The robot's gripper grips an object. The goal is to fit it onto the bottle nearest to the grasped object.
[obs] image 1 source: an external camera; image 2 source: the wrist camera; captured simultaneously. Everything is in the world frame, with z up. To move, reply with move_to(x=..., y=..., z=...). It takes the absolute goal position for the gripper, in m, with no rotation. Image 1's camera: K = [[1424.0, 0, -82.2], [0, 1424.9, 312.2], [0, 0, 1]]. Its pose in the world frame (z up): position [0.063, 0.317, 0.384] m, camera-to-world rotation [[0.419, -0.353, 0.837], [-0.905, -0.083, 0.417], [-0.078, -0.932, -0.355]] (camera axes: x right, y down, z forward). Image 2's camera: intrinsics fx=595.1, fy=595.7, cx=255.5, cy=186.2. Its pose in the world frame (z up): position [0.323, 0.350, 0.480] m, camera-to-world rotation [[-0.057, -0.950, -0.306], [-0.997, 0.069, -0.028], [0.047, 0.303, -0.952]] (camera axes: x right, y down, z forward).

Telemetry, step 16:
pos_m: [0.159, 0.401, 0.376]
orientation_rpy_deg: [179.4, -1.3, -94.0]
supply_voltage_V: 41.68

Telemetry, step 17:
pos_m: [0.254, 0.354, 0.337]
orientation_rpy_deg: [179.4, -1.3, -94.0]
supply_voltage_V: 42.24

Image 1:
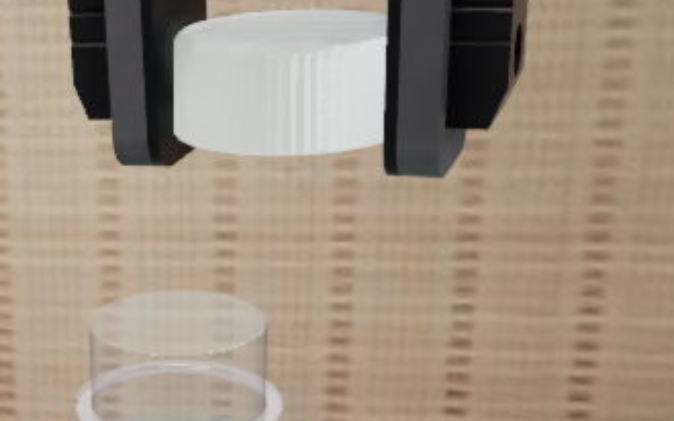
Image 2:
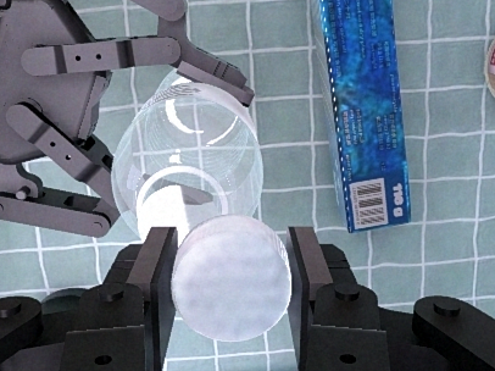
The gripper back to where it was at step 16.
move_to(x=0.159, y=0.401, z=0.376)
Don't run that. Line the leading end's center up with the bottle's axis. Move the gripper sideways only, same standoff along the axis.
move_to(x=0.256, y=0.370, z=0.337)
